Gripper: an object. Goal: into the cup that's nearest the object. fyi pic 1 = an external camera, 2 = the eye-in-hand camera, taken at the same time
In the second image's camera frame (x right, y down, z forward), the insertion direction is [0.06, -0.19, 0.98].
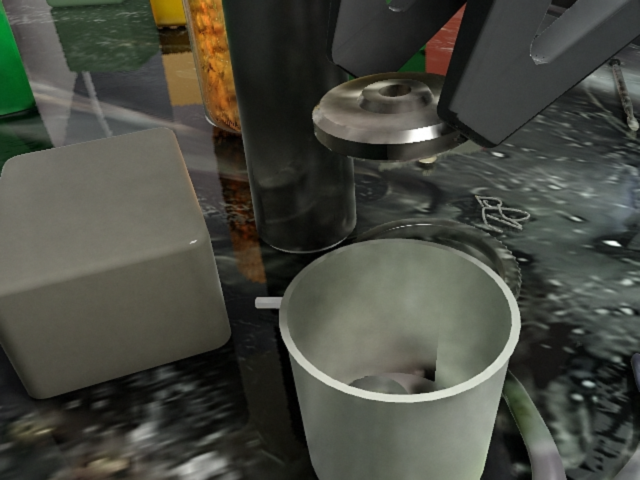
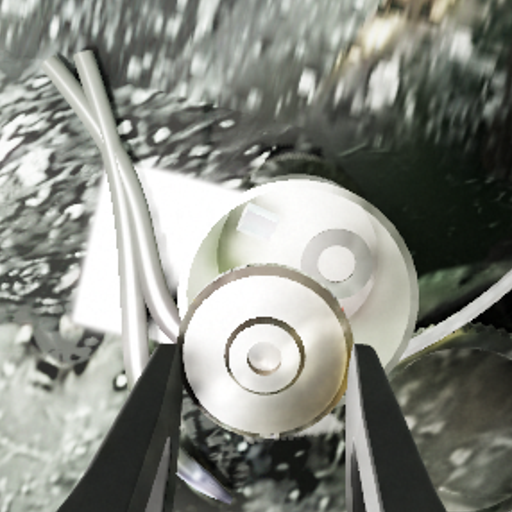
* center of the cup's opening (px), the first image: x=396, y=306
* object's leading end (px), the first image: x=395, y=126
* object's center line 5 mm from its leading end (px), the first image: x=395, y=101
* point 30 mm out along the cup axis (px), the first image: x=397, y=205
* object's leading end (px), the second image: x=265, y=347
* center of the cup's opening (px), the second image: x=297, y=300
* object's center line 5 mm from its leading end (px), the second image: x=264, y=355
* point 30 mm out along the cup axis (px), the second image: x=297, y=336
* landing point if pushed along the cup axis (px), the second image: x=274, y=280
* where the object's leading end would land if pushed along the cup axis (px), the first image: x=394, y=327
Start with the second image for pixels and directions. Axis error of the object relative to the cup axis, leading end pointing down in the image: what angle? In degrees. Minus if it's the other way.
2
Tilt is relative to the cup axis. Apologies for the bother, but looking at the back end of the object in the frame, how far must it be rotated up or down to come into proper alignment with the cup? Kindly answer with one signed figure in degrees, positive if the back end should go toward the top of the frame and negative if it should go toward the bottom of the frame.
-2°
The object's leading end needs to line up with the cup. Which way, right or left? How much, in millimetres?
right, 5.8 mm
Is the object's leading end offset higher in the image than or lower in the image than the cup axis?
higher
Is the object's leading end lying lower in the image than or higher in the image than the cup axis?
higher
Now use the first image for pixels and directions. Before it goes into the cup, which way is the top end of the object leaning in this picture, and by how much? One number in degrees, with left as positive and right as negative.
2°
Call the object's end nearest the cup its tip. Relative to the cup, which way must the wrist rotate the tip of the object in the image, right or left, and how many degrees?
Left, 2 degrees
